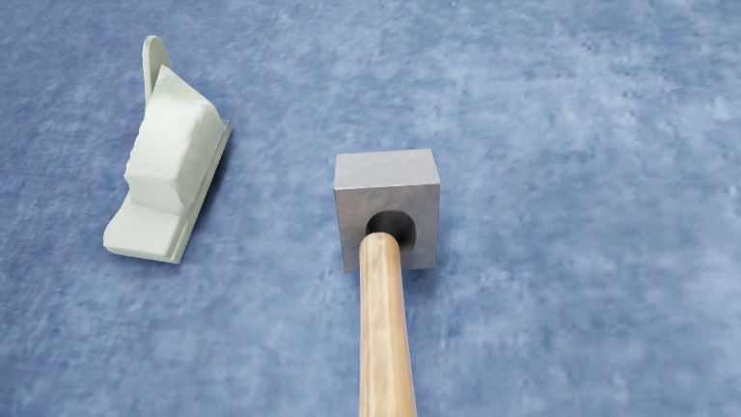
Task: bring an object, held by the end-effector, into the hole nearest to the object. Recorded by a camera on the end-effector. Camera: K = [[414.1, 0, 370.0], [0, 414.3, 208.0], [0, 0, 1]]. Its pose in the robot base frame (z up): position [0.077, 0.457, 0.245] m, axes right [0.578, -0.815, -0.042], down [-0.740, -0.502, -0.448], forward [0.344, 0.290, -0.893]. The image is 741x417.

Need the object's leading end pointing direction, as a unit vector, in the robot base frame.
[0.70, 0.54, -0.48]
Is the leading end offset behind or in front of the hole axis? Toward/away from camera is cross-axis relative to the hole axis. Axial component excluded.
behind
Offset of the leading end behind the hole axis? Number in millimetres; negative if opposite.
7
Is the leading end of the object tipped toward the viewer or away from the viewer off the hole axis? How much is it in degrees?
1° away
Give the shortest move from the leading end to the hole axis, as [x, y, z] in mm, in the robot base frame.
[6.5, -2.9, 6.4]
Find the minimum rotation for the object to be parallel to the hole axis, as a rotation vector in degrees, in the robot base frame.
[0, 0, 0]
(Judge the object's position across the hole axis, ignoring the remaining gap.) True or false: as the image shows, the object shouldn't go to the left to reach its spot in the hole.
True
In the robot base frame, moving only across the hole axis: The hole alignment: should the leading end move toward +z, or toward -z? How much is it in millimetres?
6 mm +z
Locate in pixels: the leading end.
(379, 251)
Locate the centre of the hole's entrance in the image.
(391, 235)
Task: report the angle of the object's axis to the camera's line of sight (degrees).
41
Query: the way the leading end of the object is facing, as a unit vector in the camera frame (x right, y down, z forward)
[-0.02, -0.57, 0.82]
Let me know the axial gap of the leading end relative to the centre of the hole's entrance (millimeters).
3
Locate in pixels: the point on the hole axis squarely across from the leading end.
(391, 239)
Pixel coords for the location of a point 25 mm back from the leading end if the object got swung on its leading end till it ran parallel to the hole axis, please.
(381, 287)
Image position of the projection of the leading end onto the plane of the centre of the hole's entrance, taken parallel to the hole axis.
(379, 247)
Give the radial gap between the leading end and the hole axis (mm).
10
